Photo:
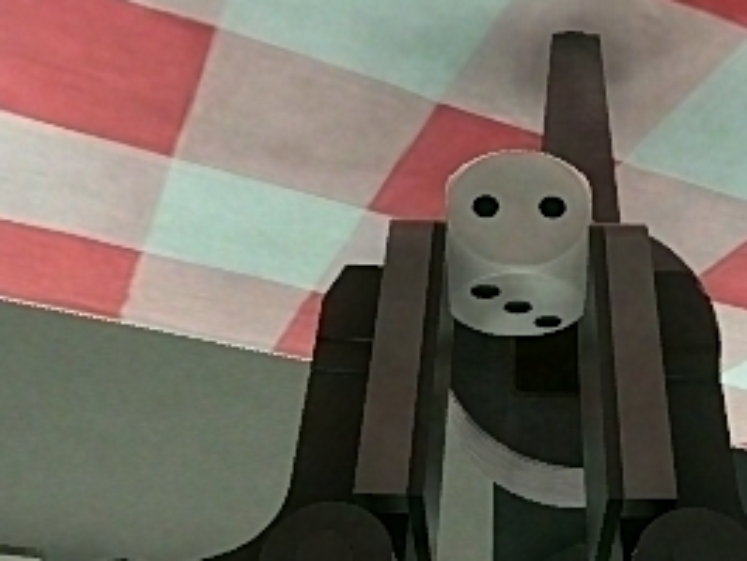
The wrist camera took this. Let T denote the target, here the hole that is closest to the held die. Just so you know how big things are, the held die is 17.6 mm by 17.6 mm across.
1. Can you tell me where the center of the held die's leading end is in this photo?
(515, 279)
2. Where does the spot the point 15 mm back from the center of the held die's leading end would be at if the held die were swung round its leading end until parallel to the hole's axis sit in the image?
(518, 218)
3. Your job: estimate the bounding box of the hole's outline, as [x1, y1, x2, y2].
[514, 276, 646, 395]
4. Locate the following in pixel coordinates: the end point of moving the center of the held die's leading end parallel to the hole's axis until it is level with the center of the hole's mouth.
(514, 316)
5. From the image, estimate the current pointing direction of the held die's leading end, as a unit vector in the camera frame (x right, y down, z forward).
[-0.03, 0.45, 0.89]
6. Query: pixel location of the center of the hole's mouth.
(579, 334)
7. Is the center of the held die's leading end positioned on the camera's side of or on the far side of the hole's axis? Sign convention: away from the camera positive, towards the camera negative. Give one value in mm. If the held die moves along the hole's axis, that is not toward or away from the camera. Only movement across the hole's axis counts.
1.7
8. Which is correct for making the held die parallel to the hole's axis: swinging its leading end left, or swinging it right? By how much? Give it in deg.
0.0°
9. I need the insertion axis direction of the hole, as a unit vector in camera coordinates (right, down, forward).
[-0.03, 0.45, 0.89]
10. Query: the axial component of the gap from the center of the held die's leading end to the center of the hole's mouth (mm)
10.5 mm
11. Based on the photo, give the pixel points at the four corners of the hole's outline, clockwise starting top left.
(516, 276), (641, 279), (646, 395), (514, 391)
